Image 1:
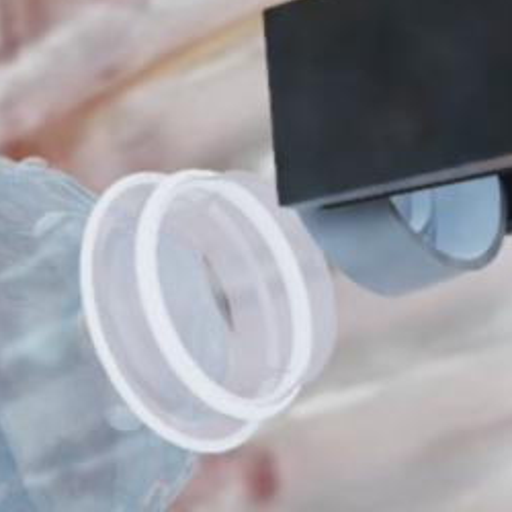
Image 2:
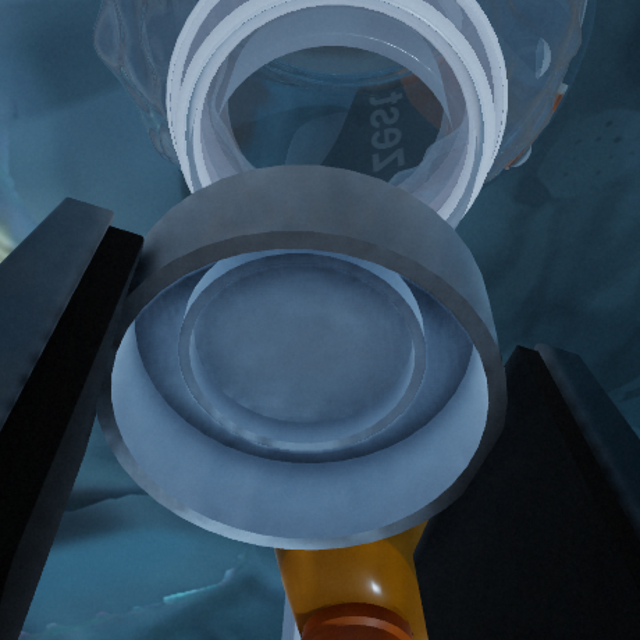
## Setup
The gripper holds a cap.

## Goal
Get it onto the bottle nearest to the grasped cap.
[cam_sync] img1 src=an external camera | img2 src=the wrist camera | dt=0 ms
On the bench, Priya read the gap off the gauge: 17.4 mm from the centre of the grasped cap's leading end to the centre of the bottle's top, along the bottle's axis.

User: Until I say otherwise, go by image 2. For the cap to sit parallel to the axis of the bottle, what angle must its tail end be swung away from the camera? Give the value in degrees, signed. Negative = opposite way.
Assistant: 0
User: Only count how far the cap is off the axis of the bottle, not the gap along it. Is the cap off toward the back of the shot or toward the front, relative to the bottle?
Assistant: Toward the back
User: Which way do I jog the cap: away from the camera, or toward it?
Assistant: toward
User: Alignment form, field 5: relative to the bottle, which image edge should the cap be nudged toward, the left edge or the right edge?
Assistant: Right edge
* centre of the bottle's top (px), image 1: (266, 275)
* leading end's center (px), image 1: (353, 173)
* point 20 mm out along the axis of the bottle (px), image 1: (387, 227)
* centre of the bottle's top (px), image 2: (331, 169)
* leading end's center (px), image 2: (303, 327)
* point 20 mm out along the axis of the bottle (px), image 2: (325, 268)
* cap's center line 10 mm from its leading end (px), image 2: (298, 395)
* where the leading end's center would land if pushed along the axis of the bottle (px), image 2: (311, 236)
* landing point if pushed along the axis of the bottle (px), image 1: (251, 216)
